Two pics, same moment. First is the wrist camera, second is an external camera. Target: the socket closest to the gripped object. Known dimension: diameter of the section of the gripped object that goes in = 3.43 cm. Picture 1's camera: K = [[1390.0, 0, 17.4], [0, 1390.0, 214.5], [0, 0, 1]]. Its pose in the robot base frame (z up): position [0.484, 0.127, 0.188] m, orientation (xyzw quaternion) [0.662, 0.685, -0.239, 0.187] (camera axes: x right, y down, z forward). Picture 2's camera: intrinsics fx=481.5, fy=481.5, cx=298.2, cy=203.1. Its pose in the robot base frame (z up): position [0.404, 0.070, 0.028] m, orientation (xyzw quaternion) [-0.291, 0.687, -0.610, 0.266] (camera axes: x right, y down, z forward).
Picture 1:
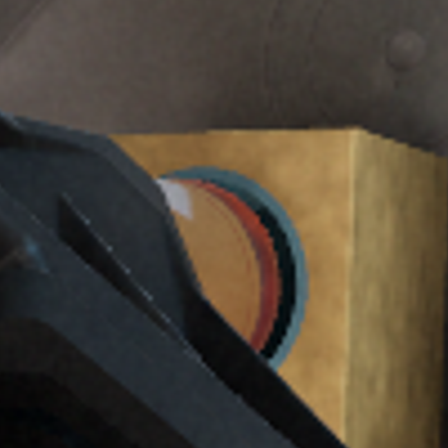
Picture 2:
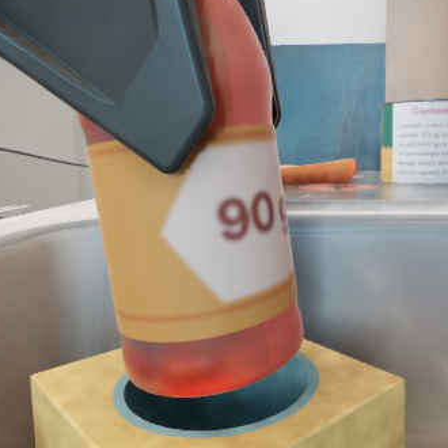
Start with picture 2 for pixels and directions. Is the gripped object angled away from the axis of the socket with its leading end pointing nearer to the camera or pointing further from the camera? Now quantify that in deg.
nearer, 1°
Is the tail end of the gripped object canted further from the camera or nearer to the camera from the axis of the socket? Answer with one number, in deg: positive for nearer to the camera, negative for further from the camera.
-1
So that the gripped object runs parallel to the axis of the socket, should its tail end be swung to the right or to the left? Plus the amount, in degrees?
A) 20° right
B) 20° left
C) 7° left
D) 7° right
D
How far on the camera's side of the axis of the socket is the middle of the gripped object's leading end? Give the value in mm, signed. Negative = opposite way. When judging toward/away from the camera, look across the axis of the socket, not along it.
0.2
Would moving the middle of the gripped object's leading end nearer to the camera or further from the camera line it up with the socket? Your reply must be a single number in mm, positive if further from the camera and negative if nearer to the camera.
0.2
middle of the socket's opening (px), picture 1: (196, 286)
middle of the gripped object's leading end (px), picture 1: (183, 284)
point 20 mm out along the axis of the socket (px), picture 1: (134, 281)
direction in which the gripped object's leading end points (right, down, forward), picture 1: [0.50, -0.01, 0.86]
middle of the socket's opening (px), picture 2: (219, 378)
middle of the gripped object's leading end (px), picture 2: (218, 356)
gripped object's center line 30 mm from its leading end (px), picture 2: (194, 205)
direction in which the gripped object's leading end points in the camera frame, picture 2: [0.13, 0.98, 0.11]
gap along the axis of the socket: 4.5 mm
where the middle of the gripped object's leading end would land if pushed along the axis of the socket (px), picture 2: (219, 378)
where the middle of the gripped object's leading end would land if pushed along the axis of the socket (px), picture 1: (196, 285)
